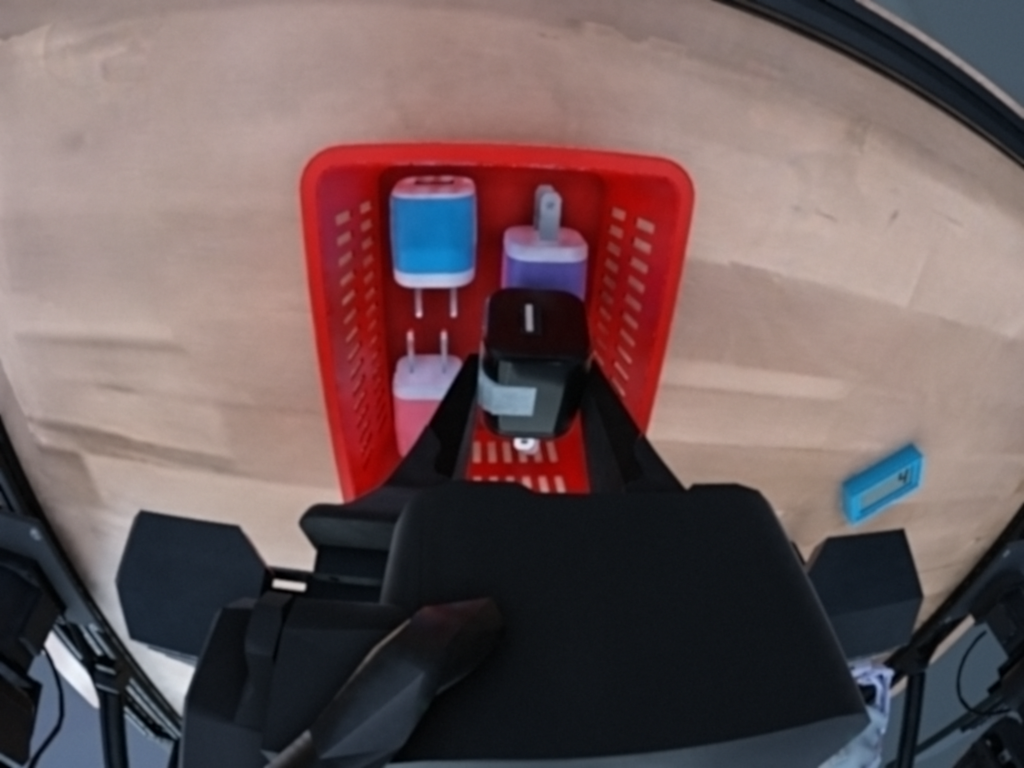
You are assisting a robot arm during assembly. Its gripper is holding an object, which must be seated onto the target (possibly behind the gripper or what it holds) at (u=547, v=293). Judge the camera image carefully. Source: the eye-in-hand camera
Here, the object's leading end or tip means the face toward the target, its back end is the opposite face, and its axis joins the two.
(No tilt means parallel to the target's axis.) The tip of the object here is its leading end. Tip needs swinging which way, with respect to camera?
Away from the camera.
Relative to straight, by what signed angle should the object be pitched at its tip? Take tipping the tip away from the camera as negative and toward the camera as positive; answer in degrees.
-14°
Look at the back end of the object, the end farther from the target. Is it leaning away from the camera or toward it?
Away
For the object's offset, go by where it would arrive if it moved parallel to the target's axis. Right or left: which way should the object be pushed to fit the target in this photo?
It should be pushed to the right.
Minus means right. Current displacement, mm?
8.6 mm
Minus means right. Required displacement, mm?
-8.6 mm
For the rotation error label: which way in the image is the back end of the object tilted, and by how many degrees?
Left, 8°
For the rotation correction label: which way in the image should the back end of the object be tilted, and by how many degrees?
Right, 8°
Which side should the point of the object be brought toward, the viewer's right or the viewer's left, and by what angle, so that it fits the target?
The viewer's left, 8°
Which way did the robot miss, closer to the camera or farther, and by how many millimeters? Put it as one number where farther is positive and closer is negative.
+7.9 mm
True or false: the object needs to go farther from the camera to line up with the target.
False
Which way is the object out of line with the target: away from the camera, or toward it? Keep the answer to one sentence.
It is out of line away from the camera.
